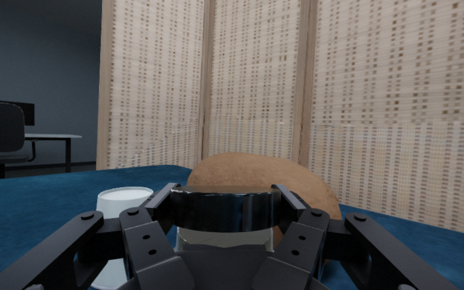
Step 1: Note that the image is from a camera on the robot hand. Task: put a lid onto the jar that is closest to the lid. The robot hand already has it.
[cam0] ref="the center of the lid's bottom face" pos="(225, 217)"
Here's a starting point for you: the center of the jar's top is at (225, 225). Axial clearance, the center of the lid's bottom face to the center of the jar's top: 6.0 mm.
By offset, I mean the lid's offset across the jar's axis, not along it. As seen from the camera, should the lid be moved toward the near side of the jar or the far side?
far
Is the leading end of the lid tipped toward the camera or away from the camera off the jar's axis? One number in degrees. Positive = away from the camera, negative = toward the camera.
-10
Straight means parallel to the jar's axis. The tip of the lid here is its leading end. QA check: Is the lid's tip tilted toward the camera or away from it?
The tip is tilted 10° toward the camera.
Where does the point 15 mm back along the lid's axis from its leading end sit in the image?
(226, 192)
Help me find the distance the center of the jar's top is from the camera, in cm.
14.3 cm
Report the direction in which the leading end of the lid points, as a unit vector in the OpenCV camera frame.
[-0.01, 0.99, -0.12]
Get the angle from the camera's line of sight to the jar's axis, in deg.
67 deg
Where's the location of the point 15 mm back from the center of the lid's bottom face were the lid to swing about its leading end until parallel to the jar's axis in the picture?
(226, 193)
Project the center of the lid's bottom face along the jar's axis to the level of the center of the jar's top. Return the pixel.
(225, 227)
